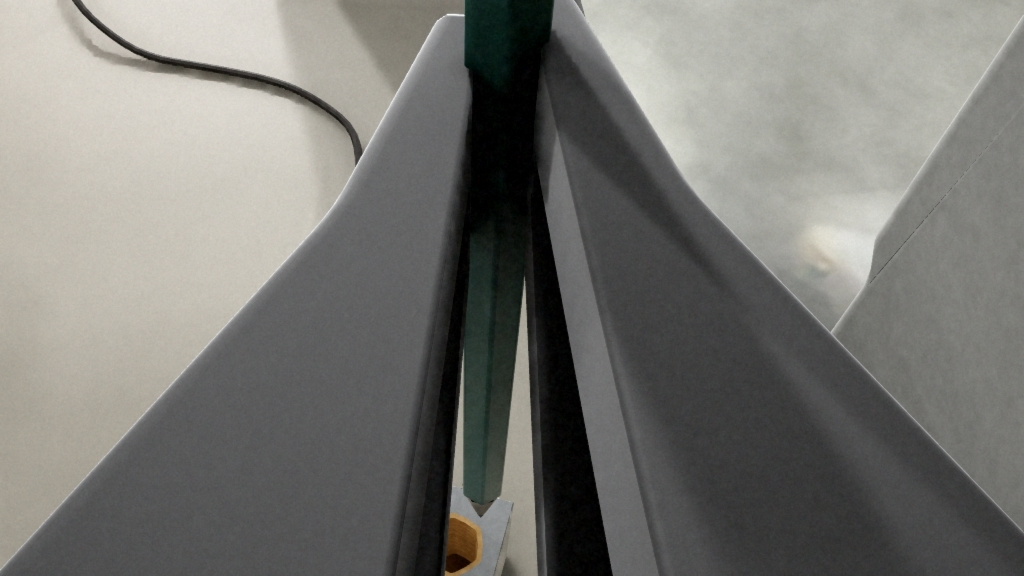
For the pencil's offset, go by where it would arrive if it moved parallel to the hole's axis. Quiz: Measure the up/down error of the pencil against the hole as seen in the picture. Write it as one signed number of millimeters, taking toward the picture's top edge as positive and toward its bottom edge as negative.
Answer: -5 mm
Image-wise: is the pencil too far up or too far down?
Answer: Too far down
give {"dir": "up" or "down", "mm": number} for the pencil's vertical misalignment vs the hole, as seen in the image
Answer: {"dir": "down", "mm": 5}
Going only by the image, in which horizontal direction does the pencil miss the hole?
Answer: Rightward
